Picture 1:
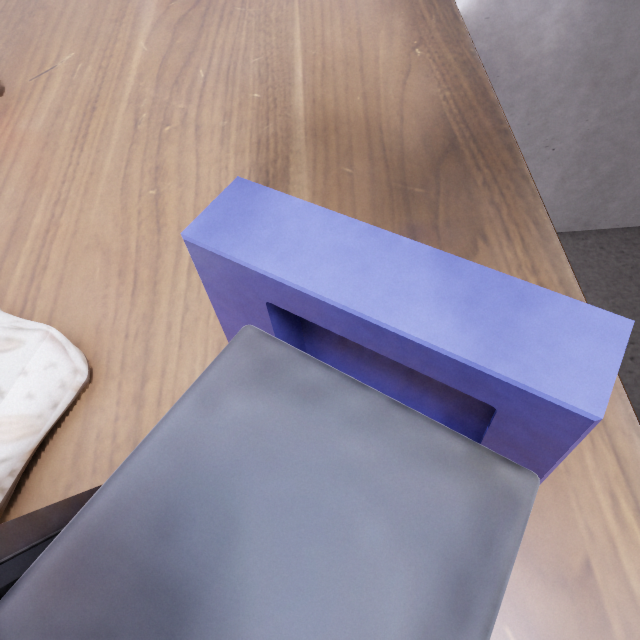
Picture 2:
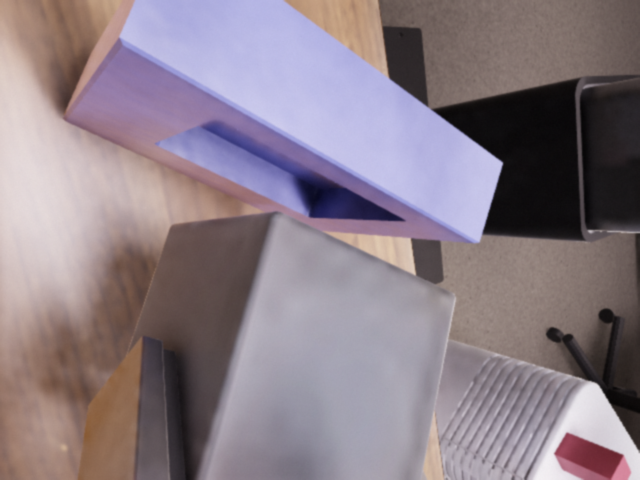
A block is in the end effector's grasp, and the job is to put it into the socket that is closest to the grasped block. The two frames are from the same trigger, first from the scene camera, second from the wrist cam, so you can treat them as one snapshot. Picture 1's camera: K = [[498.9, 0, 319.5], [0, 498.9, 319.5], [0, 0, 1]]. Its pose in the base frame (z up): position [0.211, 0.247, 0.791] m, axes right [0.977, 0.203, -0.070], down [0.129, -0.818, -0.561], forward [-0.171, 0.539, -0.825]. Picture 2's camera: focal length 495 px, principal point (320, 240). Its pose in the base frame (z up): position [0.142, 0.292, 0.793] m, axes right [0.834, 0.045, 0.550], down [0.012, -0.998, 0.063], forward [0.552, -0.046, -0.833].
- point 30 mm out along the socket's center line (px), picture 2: (236, 287)
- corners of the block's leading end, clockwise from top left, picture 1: (246, 318), (545, 474), (461, 553), (260, 433)
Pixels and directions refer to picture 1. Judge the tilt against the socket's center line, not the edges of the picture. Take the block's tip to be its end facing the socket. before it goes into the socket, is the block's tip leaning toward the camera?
no
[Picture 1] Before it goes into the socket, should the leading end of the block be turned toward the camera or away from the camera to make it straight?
toward
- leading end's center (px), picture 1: (365, 448)
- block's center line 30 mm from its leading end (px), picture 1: (284, 590)
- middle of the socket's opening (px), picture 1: (370, 399)
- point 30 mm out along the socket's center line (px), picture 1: (307, 505)
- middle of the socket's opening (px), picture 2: (275, 181)
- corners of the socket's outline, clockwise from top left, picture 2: (153, 143), (216, 118), (408, 221), (309, 217)
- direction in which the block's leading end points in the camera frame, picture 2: [0.25, -0.94, 0.23]
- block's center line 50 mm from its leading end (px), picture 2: (254, 472)
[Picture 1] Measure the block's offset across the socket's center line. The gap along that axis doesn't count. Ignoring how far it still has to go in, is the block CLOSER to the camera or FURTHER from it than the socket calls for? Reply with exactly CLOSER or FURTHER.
CLOSER
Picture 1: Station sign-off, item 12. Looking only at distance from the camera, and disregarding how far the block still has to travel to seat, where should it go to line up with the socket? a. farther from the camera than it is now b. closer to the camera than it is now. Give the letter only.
a
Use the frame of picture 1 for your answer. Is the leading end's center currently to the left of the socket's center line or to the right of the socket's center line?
right
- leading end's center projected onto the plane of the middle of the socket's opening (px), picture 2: (334, 191)
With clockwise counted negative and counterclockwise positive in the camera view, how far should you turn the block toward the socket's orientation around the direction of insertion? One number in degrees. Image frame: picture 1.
+4°
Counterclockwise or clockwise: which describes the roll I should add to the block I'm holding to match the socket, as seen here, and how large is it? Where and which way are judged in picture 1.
Counterclockwise, 4°.
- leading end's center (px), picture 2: (311, 257)
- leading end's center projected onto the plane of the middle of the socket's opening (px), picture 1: (403, 382)
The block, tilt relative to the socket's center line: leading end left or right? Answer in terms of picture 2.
left
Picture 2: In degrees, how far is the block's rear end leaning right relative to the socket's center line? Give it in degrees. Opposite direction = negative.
4
